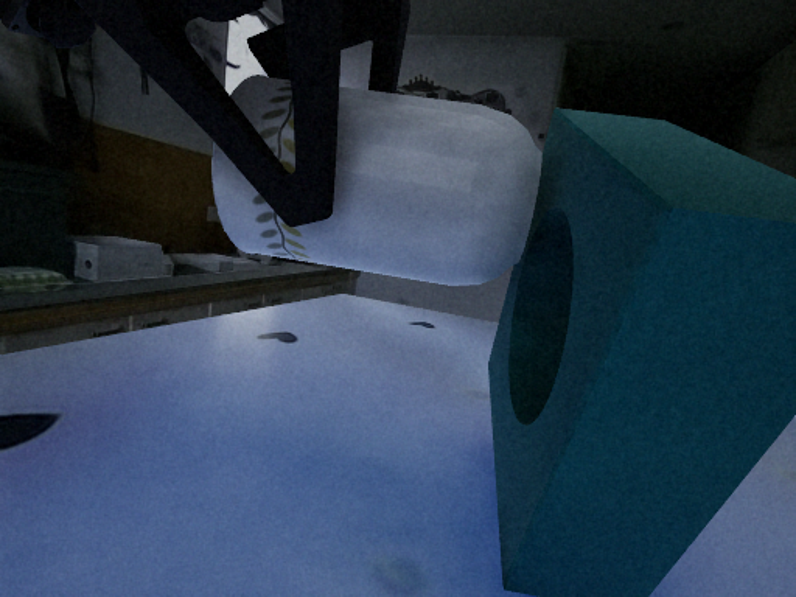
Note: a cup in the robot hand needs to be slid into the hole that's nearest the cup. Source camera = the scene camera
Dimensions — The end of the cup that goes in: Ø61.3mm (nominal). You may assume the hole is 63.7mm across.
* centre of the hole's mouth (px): (534, 315)
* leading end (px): (527, 208)
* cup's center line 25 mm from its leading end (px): (455, 198)
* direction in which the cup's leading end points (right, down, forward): [0.97, 0.18, -0.14]
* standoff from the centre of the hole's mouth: 2.6 mm
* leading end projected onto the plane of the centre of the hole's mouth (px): (535, 209)
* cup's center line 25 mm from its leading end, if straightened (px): (455, 199)
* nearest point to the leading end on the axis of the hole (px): (525, 313)
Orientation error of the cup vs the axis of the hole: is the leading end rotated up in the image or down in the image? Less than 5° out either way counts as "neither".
neither
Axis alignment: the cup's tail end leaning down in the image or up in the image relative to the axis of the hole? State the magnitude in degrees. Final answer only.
up, 1°
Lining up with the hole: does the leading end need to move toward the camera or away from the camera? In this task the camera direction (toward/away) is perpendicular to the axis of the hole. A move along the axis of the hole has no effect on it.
toward
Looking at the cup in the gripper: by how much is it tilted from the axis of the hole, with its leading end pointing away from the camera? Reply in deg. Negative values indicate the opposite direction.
-5
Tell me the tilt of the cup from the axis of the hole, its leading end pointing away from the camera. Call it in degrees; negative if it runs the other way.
-5
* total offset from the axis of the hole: 40.9 mm
